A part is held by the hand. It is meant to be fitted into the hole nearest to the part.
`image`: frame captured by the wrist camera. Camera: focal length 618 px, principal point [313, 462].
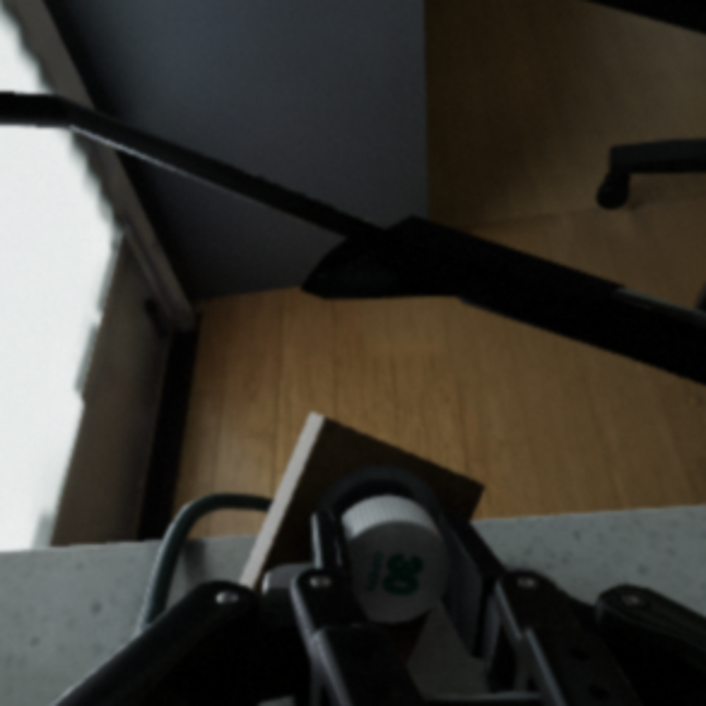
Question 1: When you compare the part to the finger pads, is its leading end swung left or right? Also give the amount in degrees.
0.7° right

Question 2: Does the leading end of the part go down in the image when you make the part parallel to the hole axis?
yes

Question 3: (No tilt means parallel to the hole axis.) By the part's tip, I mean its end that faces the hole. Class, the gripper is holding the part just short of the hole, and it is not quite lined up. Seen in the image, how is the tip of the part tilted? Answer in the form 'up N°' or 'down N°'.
up 10.3°

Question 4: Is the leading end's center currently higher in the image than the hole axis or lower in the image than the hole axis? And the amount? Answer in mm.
2 mm lower

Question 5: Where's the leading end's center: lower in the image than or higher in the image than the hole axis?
lower

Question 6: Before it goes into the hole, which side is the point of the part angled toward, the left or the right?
It's angled toward the right.

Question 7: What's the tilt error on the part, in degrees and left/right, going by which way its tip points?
7.8° right
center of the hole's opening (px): [378, 534]
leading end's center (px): [384, 545]
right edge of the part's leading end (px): [437, 546]
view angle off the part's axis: 27.8°
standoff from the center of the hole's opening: 5 mm
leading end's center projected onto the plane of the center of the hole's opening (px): [379, 541]
